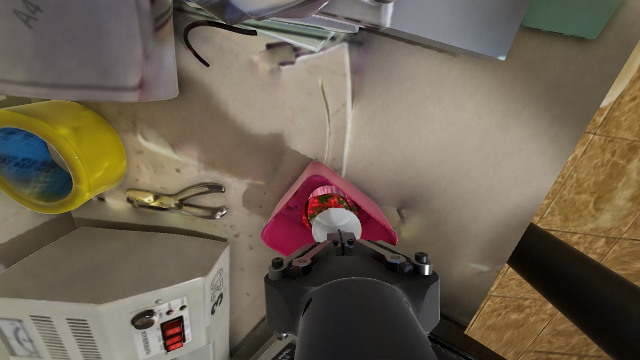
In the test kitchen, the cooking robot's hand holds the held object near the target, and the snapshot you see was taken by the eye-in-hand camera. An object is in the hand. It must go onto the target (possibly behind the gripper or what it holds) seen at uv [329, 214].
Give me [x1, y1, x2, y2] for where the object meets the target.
[270, 170, 370, 270]
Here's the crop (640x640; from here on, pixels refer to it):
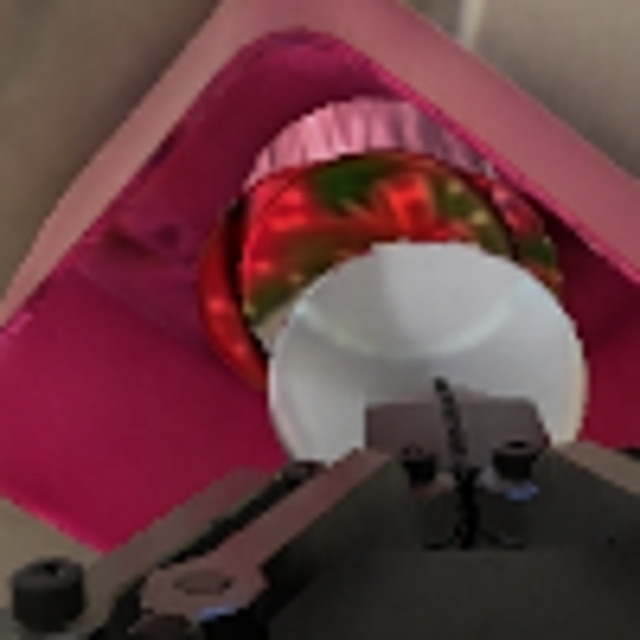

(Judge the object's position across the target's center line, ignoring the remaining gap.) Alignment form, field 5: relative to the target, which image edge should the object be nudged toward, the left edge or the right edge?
Left edge

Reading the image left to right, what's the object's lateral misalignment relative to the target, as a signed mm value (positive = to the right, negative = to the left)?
+5.7 mm

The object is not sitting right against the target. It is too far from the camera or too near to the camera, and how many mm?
Too far from the camera, by 2.3 mm.

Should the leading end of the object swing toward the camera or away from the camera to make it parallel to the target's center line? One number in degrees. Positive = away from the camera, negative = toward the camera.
-8

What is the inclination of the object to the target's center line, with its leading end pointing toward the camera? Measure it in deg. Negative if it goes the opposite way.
-8

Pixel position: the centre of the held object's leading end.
(426, 385)

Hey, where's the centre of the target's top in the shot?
(381, 282)

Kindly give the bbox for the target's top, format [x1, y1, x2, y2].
[239, 156, 522, 399]

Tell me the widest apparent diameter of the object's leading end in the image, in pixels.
315

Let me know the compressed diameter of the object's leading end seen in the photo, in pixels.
284

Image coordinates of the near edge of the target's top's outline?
(366, 155)

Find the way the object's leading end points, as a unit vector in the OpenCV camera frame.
[0.02, -0.25, 0.97]

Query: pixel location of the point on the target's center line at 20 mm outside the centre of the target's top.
(387, 343)

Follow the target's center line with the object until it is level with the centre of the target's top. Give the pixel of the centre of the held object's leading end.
(413, 289)
